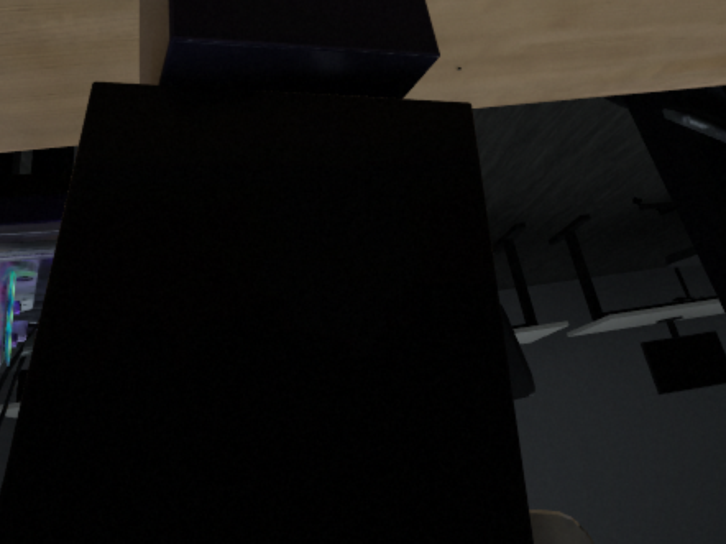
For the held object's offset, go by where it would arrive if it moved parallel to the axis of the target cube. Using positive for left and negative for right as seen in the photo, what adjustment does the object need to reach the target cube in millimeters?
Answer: -1.6 mm

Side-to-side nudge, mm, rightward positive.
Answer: 1.6 mm

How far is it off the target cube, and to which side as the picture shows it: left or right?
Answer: 1.6 mm to the left

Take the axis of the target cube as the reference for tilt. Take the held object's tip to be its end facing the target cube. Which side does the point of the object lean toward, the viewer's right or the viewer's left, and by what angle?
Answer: The viewer's right, 8°

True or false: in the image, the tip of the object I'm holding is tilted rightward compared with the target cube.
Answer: True

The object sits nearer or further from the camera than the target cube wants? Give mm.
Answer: Further, 14.2 mm.

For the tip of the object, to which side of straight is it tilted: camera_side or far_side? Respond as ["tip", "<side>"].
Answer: ["tip", "far_side"]

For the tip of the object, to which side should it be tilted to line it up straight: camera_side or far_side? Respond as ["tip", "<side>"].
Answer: ["tip", "camera_side"]

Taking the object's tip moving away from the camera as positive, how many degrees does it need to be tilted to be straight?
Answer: -3°

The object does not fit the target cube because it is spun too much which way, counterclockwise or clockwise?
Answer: counterclockwise

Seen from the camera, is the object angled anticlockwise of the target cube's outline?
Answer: Yes

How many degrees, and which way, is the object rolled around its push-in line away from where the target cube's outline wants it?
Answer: 12° counterclockwise.
